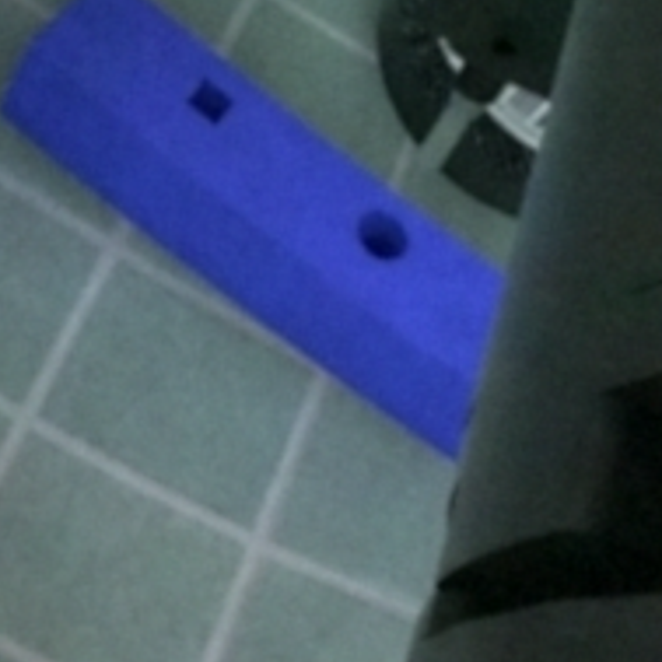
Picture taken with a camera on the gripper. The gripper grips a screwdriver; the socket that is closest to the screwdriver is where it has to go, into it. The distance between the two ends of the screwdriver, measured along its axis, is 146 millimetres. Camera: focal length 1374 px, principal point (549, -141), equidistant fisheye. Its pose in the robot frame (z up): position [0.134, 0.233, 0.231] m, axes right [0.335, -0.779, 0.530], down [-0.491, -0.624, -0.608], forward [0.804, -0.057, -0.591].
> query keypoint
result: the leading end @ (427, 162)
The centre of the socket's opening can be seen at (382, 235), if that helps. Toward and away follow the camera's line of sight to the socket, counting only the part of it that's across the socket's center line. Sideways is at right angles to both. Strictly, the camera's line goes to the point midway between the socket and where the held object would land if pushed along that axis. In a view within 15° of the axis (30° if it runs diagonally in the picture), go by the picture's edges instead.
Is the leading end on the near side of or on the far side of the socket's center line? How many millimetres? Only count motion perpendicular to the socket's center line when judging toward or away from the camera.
Near side, 5.8 mm
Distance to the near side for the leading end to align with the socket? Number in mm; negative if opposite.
-5.8
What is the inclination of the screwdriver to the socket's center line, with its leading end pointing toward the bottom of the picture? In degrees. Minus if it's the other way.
11.0
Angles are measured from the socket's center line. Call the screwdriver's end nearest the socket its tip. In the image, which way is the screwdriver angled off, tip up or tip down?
Tip down
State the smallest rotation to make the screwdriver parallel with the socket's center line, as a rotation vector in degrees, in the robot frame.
[8, -18, 0]
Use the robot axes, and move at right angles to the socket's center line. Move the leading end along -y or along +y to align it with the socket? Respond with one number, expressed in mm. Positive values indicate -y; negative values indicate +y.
5.0
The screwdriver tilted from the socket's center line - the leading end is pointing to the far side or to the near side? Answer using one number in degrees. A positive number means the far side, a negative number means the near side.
-16.5
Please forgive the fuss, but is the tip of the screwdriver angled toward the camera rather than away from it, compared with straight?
Yes
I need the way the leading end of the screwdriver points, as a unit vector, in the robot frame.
[-0.31, -0.13, -0.94]
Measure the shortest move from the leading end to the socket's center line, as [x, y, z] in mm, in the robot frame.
[4.9, -5.0, 0.0]
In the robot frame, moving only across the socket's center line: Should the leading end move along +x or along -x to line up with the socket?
+x
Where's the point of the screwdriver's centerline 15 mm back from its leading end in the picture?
(470, 96)
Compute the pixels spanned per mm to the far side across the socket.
4.3
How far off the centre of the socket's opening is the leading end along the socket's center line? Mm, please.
30.1 mm
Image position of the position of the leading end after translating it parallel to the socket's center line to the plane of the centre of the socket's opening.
(349, 237)
